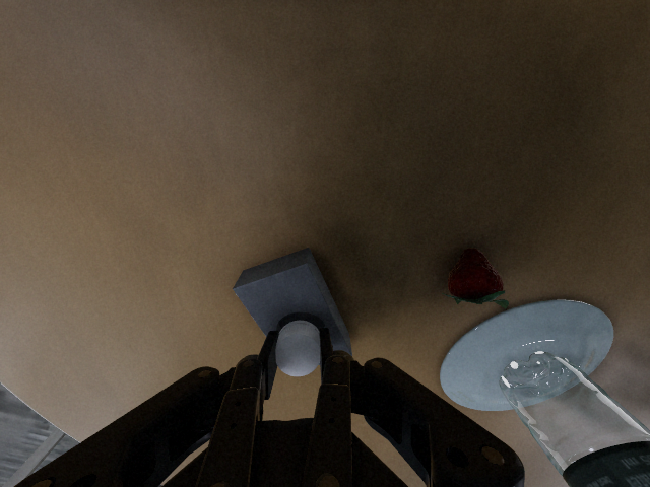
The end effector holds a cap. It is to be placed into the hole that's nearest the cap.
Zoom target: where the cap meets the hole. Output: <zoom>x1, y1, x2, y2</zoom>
<zoom>240, 300, 350, 410</zoom>
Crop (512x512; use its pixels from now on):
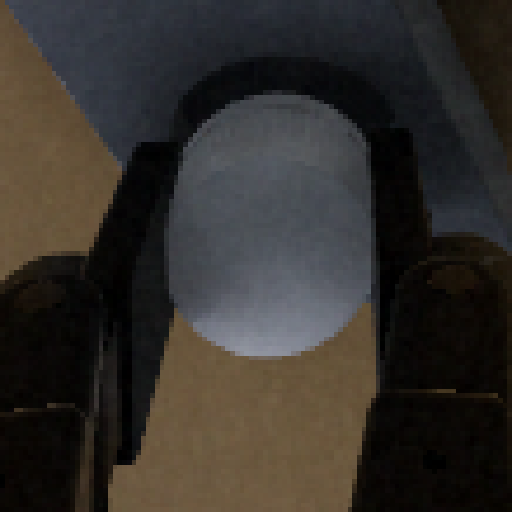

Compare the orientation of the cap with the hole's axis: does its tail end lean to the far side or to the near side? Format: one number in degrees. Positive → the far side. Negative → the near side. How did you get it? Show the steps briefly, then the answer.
Leading end at [277, 190]
10 mm back along its center line: [273, 229]
If it were straight, that would be at [271, 249]
The difference has a component of 16.3 px to the near side
At about 4.8 px/mm, that's 16.3 / 4.8 = 3.4 mm
Its tail end leans asin(3.4 / 10) = 20° that way, so its leading end points to the far side
Answer: -20

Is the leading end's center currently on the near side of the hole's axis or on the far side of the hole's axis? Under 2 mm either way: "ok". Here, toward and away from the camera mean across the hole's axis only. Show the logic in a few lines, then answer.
Leading end at [277, 190], hole at [285, 144]
Gap along the axis ≈ 5.7 mm
Pushed straight in, it lands at [280, 160]
Its miss has a component of 16.0 px to the far side
Scale that way ≈ 4.62 px/mm
Offset = 16.0 / 4.62 = 3.5 mm
Answer: Far side

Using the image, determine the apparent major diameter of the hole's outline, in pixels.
232

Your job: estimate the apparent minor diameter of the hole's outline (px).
169

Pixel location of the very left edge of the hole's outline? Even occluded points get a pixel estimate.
[168, 136]

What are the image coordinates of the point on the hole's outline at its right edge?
[400, 152]

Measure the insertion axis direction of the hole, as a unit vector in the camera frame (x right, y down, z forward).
[-0.02, -0.44, 0.90]

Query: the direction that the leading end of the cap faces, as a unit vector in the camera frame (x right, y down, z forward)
[-0.05, -0.11, 0.99]

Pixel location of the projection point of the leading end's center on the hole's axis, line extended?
[282, 174]
